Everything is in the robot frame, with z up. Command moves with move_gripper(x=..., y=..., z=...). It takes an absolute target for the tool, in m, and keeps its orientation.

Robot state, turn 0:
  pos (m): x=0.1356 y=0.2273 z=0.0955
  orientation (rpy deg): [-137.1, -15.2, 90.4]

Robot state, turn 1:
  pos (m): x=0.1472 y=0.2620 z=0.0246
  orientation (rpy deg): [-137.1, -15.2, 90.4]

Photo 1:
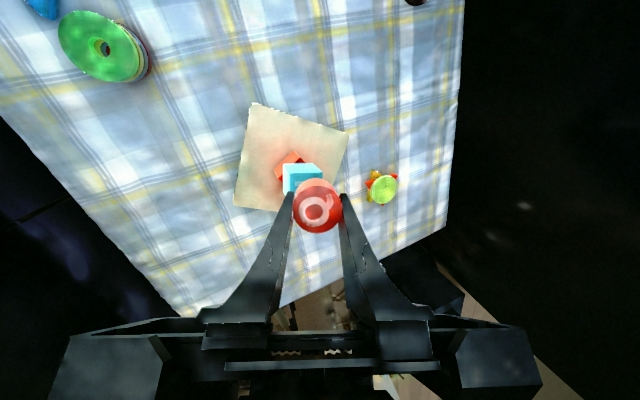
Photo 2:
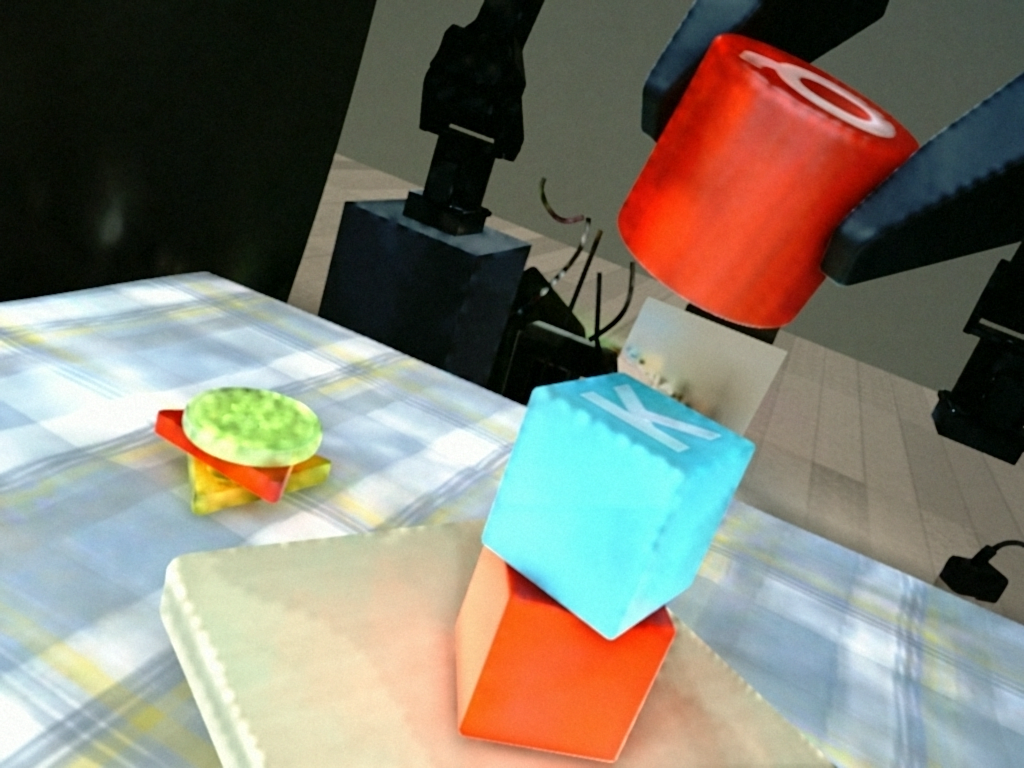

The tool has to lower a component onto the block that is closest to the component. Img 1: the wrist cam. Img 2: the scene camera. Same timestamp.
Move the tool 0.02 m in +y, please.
move_gripper(x=0.1472, y=0.2820, z=0.0246)
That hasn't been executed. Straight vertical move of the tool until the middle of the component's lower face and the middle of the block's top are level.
move_gripper(x=0.1472, y=0.2620, z=-0.0023)
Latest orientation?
[-137.1, -15.2, 90.4]
